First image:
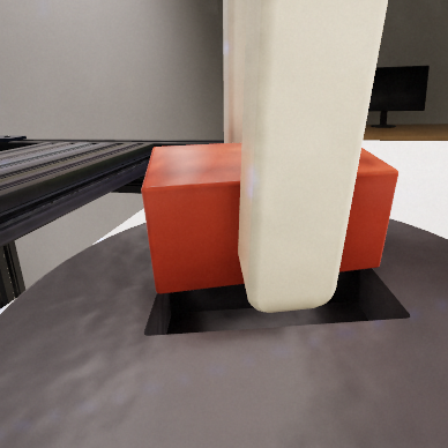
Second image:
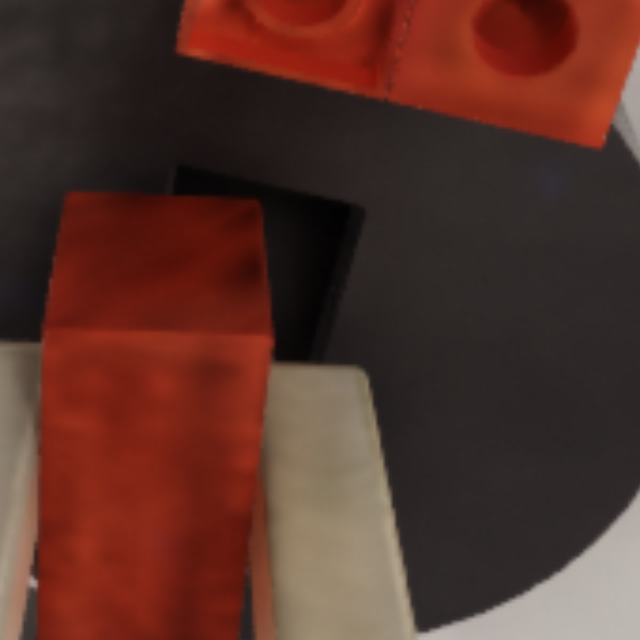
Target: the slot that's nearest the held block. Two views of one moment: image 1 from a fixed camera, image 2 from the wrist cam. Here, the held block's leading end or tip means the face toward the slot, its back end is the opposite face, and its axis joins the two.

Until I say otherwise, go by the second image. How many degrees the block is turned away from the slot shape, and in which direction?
6° counterclockwise
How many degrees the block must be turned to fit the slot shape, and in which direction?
6° clockwise
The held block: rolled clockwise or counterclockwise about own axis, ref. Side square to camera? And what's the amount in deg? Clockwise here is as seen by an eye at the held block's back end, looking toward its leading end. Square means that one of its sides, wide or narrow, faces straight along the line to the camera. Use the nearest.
1 degree clockwise
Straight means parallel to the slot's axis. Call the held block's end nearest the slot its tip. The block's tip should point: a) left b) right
b
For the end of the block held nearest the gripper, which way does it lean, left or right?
right
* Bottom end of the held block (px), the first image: (262, 248)
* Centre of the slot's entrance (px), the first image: (271, 287)
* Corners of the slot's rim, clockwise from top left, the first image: (166, 264), (360, 253), (412, 317), (141, 336)
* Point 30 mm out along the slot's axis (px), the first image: (270, 180)
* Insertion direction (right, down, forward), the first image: [0.03, 0.97, 0.25]
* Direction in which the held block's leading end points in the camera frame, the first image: [0.00, 0.92, 0.39]
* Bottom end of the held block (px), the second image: (152, 356)
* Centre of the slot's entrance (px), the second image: (230, 343)
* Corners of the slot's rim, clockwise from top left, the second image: (172, 161), (367, 207), (282, 504), (111, 461)
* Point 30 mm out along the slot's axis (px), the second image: (203, 499)
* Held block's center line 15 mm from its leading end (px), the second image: (149, 432)
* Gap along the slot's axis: 5.6 mm
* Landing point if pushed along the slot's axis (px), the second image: (159, 331)
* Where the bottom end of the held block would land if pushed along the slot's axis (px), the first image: (263, 265)
